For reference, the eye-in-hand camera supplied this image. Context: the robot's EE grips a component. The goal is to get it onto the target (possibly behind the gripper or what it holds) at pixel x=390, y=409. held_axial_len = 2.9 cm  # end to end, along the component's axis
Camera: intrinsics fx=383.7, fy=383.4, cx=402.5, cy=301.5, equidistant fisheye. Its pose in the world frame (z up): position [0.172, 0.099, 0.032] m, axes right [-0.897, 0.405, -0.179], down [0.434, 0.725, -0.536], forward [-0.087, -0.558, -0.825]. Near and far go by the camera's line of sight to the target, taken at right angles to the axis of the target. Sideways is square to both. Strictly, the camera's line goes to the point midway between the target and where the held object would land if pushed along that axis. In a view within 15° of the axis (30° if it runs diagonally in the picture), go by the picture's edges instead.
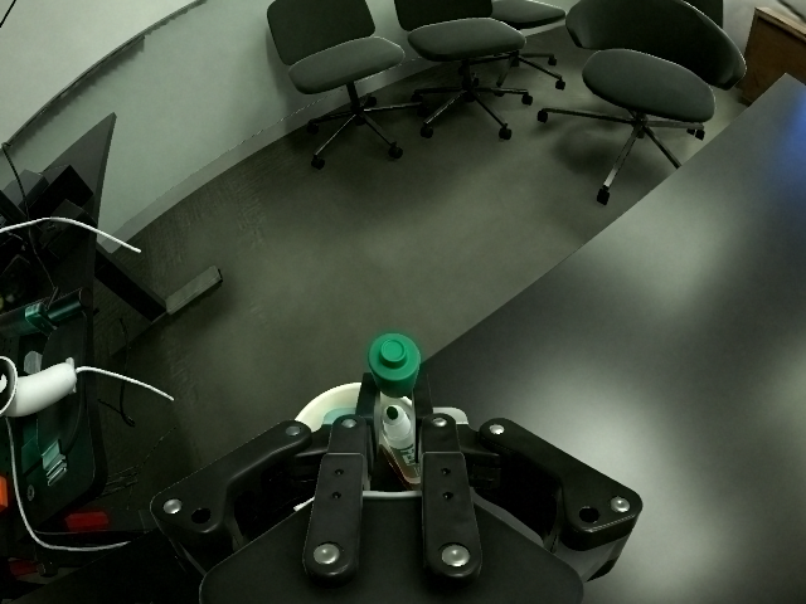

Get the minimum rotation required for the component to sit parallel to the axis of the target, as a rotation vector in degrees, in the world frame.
[3, 9, 0]

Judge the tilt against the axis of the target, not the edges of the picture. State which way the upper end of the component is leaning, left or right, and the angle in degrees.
Right, 9 degrees

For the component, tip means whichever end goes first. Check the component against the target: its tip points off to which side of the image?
Left

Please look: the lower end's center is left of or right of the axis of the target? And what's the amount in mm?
9 mm right

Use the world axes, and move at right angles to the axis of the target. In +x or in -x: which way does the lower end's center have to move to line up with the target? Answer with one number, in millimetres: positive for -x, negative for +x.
-9

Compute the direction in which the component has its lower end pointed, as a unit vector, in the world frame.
[0.16, -0.06, -0.99]

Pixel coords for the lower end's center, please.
(395, 379)

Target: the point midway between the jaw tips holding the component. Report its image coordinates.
(396, 392)

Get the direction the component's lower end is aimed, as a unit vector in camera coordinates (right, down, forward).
[0.01, 0.56, 0.83]

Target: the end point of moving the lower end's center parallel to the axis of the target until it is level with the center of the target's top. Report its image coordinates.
(406, 400)

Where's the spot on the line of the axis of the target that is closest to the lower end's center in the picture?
(376, 390)
